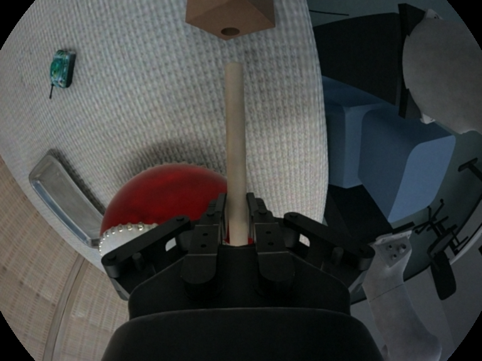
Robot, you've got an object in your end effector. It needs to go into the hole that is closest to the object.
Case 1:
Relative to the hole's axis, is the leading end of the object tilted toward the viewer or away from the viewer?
away

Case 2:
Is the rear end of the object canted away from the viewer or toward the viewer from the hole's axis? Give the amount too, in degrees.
toward, 9°

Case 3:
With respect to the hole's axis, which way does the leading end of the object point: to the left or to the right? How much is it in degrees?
0°

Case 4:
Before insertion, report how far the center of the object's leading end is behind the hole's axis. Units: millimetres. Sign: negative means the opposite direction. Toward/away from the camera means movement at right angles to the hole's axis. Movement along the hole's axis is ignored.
-0.9

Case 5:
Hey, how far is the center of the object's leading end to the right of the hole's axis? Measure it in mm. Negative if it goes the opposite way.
+2.8

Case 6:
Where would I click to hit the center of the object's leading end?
[233, 64]

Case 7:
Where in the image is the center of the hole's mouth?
[230, 31]

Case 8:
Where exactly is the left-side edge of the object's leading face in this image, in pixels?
[225, 65]

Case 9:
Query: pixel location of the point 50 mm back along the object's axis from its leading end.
[235, 119]

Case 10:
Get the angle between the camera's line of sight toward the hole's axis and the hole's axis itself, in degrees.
61°

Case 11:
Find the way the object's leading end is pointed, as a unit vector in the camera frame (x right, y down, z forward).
[-0.03, -0.99, -0.12]

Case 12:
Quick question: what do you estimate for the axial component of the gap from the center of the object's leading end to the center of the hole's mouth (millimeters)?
34.6 mm

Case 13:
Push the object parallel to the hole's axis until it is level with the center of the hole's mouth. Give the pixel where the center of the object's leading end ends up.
[233, 31]

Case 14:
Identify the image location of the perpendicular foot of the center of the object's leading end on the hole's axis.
[230, 65]
